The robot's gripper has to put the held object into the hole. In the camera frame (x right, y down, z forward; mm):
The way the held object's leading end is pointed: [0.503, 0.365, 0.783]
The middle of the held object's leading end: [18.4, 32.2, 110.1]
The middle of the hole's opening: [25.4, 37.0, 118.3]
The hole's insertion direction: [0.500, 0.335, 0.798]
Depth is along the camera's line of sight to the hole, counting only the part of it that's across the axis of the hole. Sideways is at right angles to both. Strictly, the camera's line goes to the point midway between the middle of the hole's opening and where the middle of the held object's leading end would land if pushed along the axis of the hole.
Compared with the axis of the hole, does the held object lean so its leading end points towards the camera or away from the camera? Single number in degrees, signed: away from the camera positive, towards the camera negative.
-0.8
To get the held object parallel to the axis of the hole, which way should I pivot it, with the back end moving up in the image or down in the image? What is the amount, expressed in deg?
1.8 degrees down
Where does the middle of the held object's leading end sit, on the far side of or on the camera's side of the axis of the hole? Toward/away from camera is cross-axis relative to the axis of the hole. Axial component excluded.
Far side
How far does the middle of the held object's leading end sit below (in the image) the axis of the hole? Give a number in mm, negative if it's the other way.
-1
